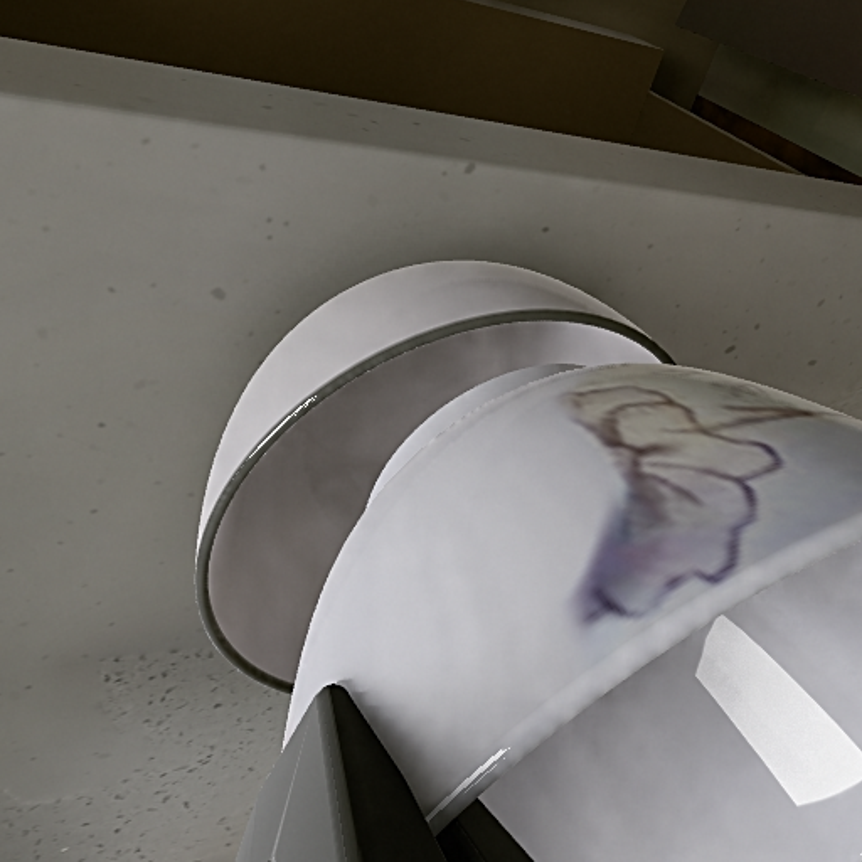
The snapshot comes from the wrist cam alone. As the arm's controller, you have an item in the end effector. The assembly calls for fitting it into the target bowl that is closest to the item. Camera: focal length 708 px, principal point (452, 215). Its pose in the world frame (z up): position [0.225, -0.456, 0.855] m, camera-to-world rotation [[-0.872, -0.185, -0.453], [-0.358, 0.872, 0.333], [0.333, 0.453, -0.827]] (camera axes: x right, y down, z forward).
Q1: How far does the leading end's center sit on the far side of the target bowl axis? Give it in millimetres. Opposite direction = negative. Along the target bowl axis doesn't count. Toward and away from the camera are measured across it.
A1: -18.8
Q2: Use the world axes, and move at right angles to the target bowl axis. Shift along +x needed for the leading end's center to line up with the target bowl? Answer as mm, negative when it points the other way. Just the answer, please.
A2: -4.5
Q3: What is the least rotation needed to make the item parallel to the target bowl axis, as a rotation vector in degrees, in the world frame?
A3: [-2, 2, 0]
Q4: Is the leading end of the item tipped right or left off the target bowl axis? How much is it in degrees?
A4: left, 3°
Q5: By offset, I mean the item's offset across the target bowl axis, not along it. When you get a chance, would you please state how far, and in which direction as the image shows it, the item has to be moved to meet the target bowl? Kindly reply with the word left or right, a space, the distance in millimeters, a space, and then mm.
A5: left 10.1 mm
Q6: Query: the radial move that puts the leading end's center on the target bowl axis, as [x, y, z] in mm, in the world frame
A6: [-4.5, 20.9, 0.0]
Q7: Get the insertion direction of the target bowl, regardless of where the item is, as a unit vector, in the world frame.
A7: [0.00, 0.00, -1.00]
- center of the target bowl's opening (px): (474, 532)
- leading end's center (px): (509, 487)
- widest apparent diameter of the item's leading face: 310 px
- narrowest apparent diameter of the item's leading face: 190 px
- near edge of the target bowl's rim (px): (387, 361)
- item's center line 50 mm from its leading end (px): (679, 773)
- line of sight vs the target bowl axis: 56°
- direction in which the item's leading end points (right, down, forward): [-0.38, -0.43, 0.82]
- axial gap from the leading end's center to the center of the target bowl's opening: 8.0 mm
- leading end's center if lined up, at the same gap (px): (488, 564)
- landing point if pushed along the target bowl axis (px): (493, 456)
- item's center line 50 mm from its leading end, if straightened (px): (663, 783)
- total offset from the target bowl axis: 21.3 mm
